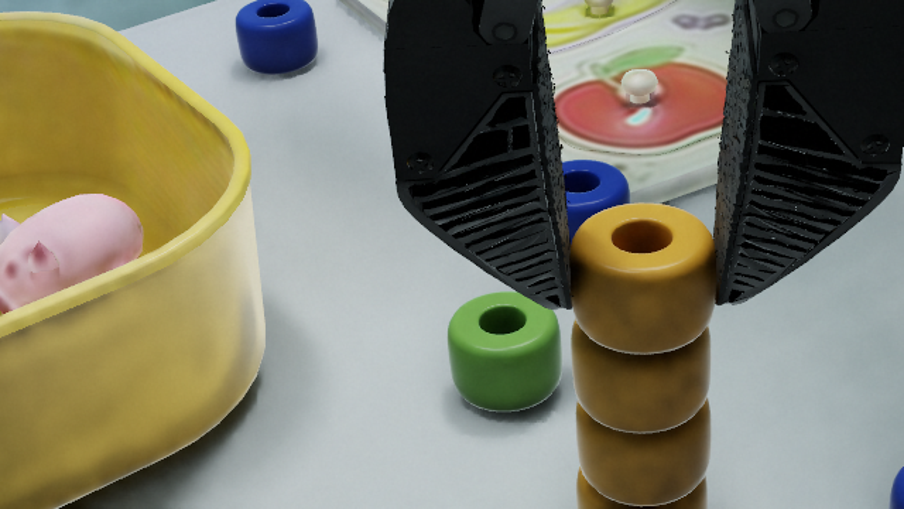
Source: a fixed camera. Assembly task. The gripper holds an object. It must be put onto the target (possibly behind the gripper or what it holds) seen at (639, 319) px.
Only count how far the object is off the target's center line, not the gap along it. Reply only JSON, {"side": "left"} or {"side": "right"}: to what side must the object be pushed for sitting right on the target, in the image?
{"side": "left"}
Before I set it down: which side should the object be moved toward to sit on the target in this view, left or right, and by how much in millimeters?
Left, 1 millimeter
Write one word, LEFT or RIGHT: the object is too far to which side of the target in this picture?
RIGHT
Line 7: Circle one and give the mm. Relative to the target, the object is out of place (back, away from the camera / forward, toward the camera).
Forward, toward the camera, 2 mm
